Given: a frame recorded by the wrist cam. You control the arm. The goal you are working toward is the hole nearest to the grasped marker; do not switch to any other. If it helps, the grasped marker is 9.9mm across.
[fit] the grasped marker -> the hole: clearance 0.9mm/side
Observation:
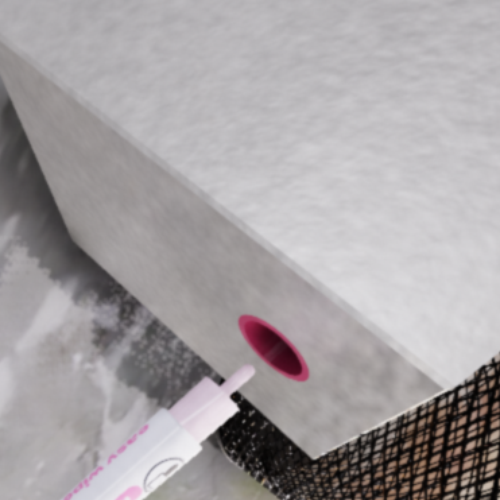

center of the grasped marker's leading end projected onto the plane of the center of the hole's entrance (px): (269, 352)
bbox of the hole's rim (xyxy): [244, 320, 302, 375]

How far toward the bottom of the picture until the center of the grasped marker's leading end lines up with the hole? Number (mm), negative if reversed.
0
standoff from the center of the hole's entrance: 3 mm

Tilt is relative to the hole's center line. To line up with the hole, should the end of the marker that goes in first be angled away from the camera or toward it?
away
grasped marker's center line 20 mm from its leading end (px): (157, 449)
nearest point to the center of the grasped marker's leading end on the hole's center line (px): (255, 363)

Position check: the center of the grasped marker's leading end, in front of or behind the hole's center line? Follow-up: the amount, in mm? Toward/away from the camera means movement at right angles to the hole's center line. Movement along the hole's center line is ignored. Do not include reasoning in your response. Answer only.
behind, 2 mm

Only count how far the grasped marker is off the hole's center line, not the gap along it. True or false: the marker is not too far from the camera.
False
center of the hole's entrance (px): (272, 348)
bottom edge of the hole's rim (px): (299, 374)
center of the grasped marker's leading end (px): (253, 366)
